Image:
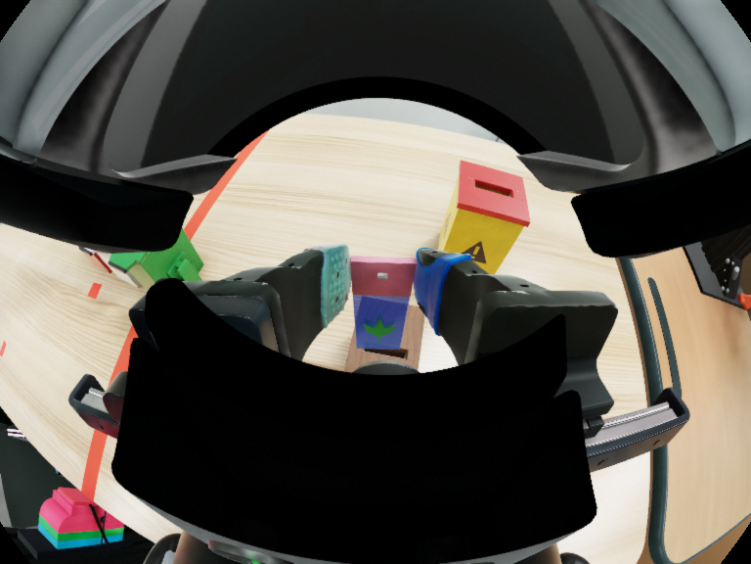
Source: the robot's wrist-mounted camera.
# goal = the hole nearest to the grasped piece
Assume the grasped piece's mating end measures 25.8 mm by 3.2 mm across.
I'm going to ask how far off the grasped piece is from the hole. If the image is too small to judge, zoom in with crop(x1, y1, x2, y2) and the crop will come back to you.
crop(260, 230, 430, 400)
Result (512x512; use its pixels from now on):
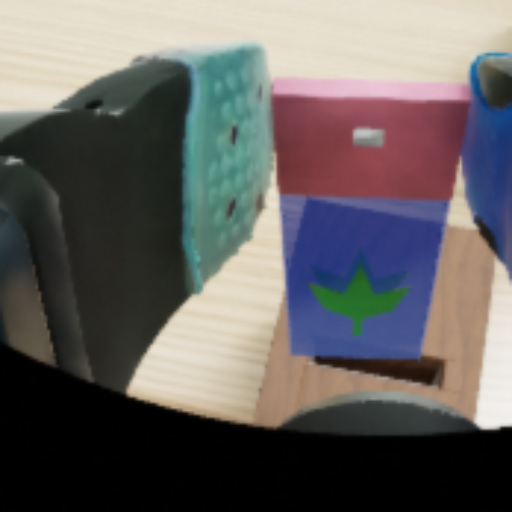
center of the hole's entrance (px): (376, 362)
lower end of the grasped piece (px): (355, 351)
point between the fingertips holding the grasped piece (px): (369, 74)
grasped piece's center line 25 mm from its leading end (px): (359, 287)
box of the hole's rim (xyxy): [307, 335, 444, 388]
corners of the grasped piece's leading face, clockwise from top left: (290, 341), (420, 345), (420, 359), (289, 355)
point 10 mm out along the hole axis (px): (380, 345)
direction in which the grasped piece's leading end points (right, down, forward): [-0.02, 0.62, 0.78]
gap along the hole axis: 15.8 mm
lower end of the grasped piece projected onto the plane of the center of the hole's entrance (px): (350, 376)
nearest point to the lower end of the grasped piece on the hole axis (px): (383, 335)
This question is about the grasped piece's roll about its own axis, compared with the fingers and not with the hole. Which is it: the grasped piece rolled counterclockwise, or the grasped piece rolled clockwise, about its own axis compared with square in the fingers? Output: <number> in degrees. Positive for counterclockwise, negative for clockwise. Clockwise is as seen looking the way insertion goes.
0
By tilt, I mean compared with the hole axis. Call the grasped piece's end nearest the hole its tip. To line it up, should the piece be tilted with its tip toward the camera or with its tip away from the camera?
Tilt it 6° with its tip away from the camera.
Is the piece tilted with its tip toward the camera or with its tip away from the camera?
It's tilted 6° with its tip toward the camera.
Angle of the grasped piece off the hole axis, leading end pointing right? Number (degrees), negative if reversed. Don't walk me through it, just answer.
3
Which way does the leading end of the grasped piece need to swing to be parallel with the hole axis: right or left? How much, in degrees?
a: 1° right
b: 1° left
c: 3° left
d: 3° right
c
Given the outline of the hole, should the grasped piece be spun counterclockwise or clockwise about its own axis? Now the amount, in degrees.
9° clockwise
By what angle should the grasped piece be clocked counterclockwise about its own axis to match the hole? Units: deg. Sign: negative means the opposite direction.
-9
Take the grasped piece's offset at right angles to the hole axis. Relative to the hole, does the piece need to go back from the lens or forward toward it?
Back from the lens, 4.5 mm.
